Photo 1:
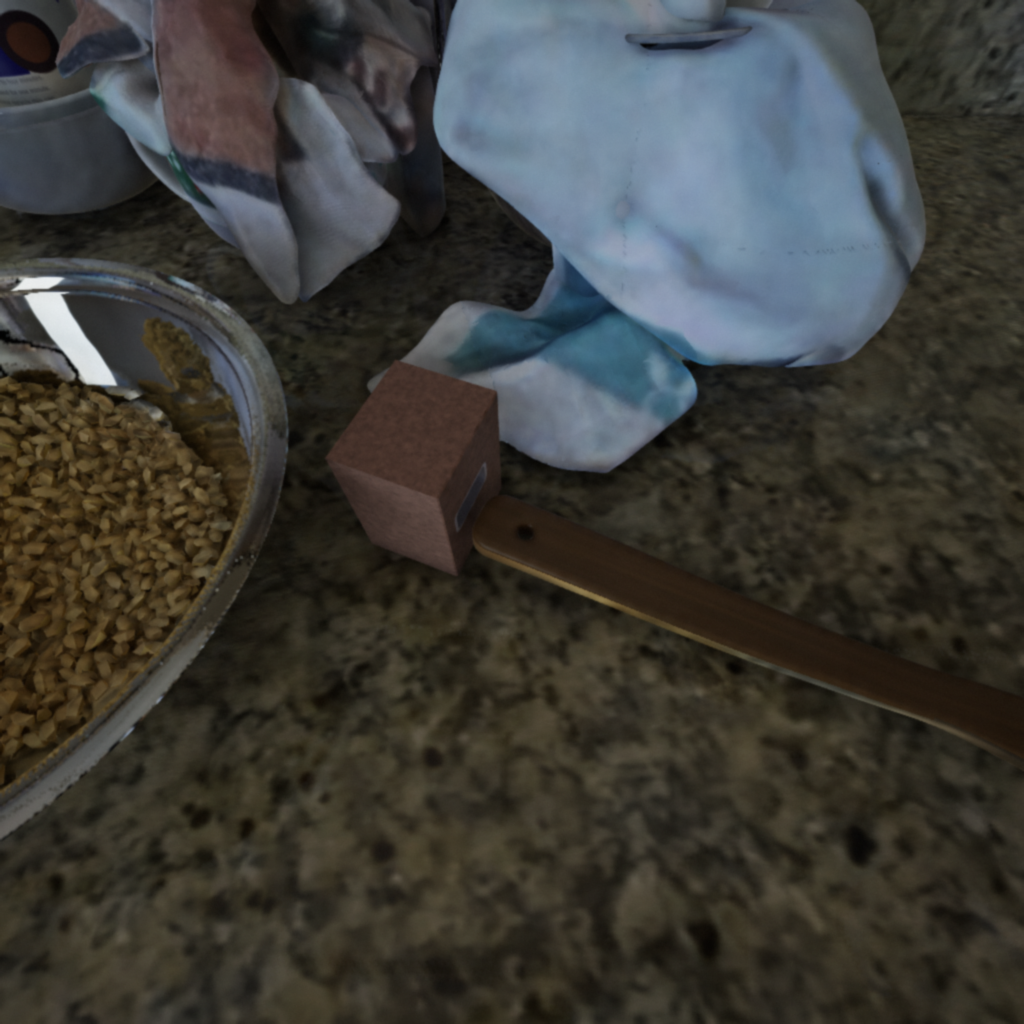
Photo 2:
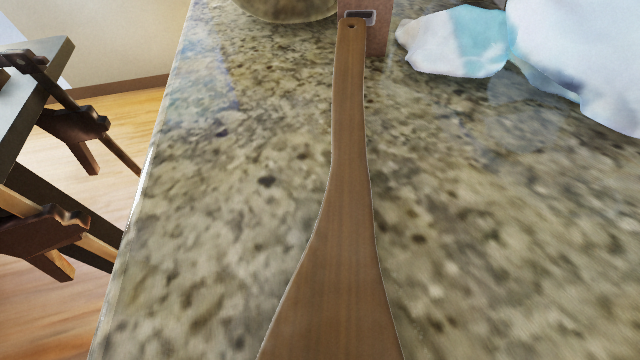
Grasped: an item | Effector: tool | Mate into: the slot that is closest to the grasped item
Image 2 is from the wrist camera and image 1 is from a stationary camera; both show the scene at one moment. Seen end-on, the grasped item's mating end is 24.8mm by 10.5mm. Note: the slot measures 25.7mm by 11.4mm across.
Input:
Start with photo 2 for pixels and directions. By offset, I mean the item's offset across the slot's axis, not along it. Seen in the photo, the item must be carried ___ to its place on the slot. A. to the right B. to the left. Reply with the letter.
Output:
A

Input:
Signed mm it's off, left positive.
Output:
7.1 mm

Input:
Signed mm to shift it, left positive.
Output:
-7.1 mm

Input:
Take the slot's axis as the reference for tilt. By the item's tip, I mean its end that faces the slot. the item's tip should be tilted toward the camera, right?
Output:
no

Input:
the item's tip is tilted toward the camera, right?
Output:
yes
